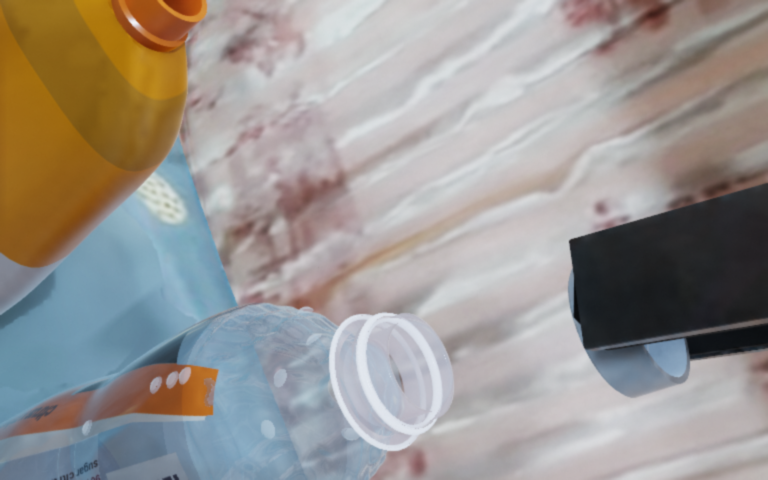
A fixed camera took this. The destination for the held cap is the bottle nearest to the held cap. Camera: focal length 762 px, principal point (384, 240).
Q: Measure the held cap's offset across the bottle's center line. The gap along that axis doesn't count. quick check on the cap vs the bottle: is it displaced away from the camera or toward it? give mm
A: away from the camera, 2 mm
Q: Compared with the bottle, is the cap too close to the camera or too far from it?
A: Too far
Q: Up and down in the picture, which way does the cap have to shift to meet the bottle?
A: Up
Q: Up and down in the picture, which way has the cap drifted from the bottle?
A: Down
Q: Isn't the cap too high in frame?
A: No
